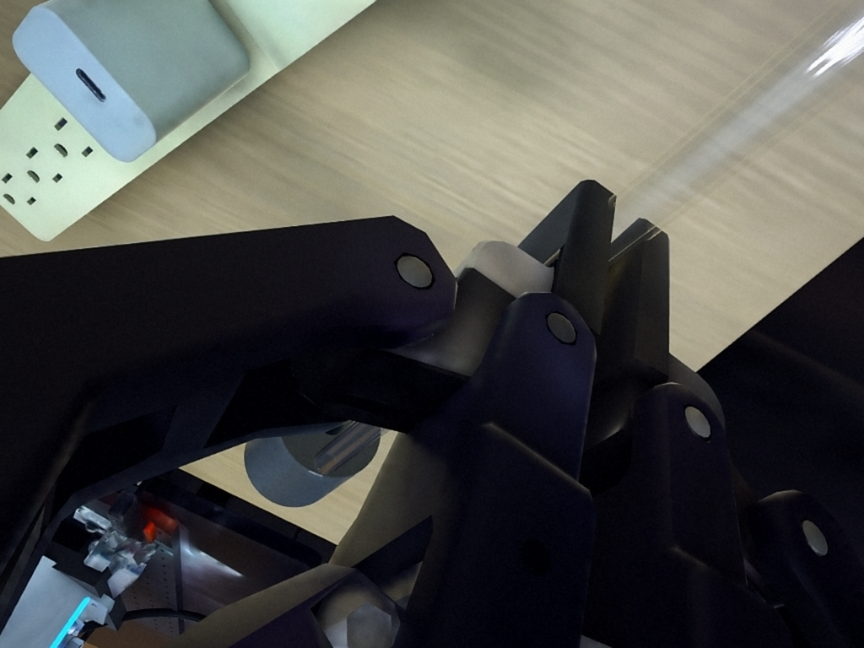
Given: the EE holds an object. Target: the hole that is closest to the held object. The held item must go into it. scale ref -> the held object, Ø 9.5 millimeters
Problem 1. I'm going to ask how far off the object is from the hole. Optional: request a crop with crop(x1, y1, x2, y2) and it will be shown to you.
crop(240, 360, 410, 530)
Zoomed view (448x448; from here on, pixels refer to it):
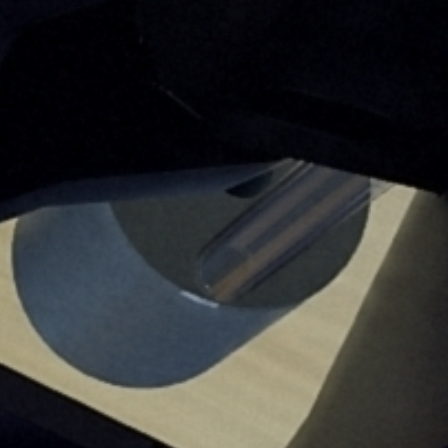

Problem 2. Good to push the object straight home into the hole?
Not yet. Tilt the object's tail end 4 degrees to the right and 5 degrees toward the top of the picture, pivoting on its leading end. Move the object 1.9 mm to the right and 18.2 mm toward the top of the picture. Then guide it straight in.
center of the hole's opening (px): [241, 165]
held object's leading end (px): [224, 270]
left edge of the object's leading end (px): [193, 265]
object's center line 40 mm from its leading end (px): [317, 196]
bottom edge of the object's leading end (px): [220, 302]
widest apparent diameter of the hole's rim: 69 px
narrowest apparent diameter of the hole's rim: 61 px
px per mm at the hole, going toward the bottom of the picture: 6.0
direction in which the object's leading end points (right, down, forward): [-0.44, 0.42, 0.79]
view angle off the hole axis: 31 degrees
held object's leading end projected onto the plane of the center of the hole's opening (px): [218, 275]
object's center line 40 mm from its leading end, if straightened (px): [340, 176]
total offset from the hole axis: 18.3 mm
